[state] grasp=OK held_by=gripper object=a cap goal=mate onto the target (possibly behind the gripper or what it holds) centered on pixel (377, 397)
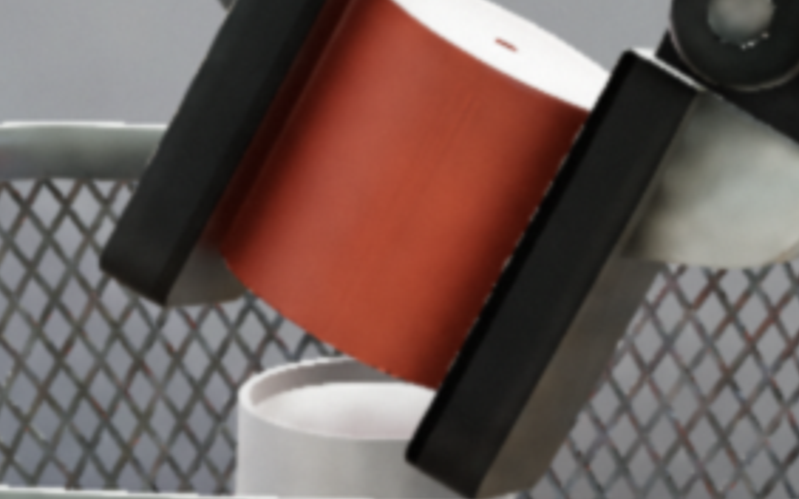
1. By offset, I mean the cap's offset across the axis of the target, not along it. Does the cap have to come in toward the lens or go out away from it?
out

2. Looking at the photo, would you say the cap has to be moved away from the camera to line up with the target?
Yes

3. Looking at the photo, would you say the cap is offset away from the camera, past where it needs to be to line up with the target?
No

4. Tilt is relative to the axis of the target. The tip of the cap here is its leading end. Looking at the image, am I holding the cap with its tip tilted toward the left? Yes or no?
Yes

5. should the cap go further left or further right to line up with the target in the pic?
further right

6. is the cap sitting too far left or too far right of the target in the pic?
too far left
